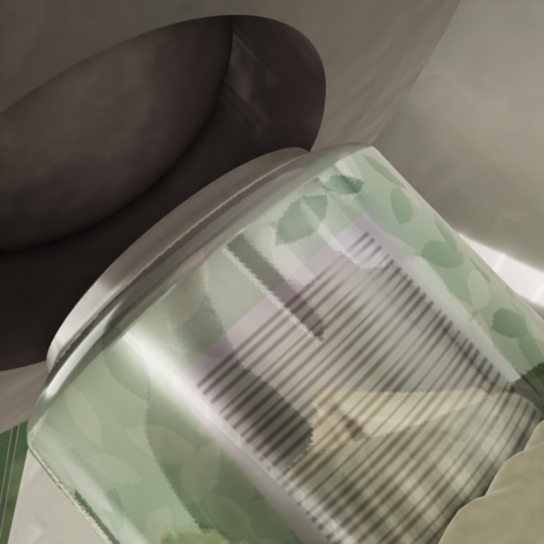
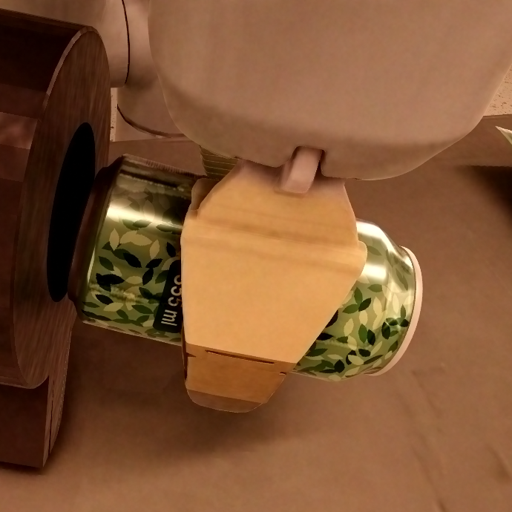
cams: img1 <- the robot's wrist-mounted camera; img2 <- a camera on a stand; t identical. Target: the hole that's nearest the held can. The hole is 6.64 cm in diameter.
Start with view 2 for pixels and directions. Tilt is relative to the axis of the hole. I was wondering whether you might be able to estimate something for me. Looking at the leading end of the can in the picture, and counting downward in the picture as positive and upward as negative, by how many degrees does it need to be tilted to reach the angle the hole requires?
+4.2°

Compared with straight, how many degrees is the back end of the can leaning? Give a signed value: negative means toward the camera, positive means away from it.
+4.0°

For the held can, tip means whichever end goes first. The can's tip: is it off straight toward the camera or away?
Toward, by 4.0°.

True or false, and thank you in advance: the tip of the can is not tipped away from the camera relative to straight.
True

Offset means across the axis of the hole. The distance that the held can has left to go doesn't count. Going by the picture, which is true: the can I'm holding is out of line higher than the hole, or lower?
lower

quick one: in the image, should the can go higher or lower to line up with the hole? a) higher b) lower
a

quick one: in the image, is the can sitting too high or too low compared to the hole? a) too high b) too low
b

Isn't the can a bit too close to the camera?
No

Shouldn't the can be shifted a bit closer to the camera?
Yes

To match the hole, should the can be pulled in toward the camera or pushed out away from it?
Pulled in
